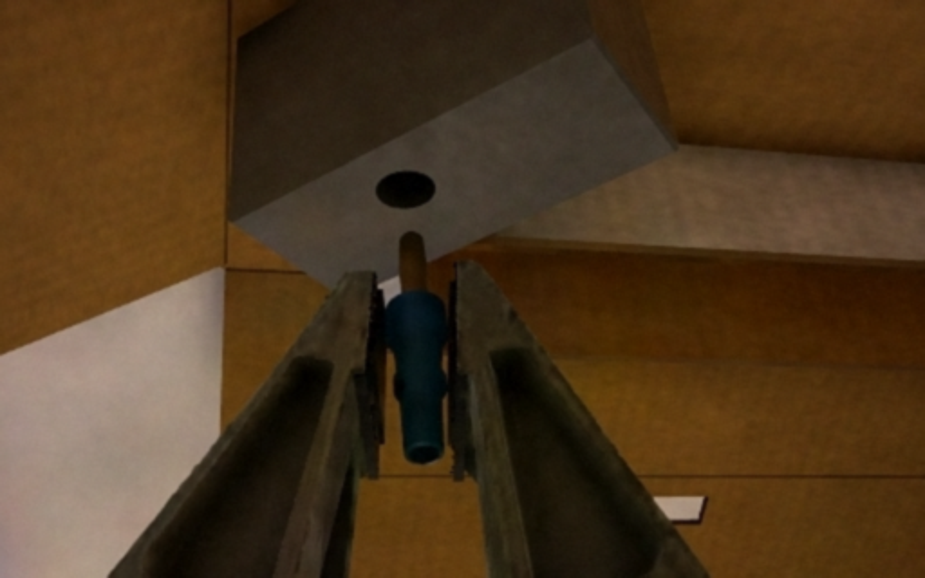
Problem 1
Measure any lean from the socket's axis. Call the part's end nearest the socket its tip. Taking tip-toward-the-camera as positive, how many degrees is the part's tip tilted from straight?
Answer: -10 degrees
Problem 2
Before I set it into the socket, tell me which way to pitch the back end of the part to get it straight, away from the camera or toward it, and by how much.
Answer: Away from the camera by 10°
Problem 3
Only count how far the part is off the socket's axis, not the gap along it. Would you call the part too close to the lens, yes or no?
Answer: No
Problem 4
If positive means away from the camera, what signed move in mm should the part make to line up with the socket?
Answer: -1.8 mm
